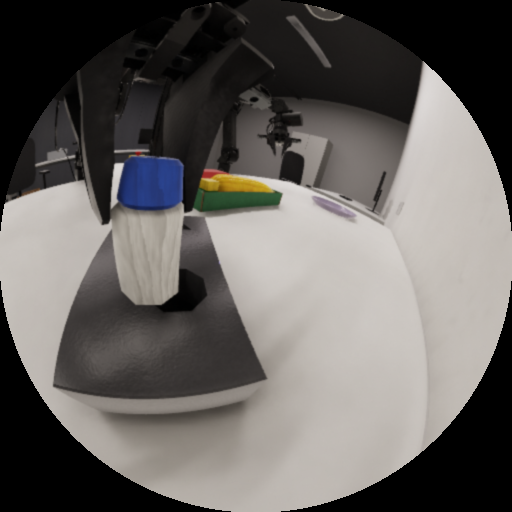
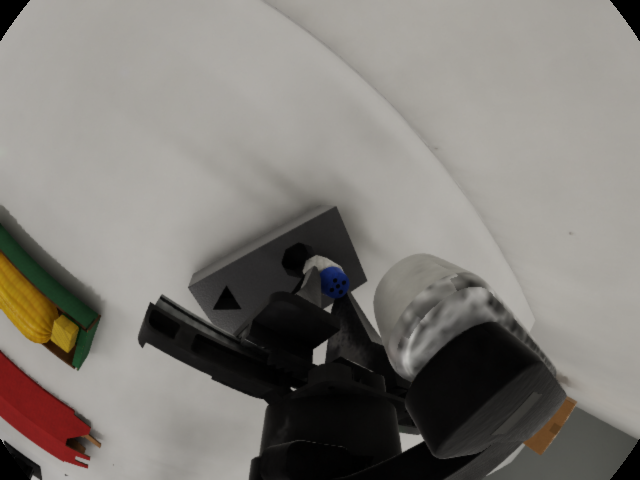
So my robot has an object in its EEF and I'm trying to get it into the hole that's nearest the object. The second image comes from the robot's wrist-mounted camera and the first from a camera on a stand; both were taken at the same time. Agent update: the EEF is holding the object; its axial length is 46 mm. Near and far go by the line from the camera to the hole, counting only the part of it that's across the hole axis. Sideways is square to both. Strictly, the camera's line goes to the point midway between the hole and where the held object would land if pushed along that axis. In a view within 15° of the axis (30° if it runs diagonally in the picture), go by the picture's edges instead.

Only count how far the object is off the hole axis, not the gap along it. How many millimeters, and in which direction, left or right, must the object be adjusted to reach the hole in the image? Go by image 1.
11 mm, right
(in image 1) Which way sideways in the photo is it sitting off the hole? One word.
left
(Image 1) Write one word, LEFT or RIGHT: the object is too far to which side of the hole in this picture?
LEFT
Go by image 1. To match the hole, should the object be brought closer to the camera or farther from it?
Farther
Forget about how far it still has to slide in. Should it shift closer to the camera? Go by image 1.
No
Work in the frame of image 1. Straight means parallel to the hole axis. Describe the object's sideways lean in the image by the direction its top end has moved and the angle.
Right, 2.8°
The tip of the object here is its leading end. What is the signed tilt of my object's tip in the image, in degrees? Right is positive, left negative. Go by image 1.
-2.8°
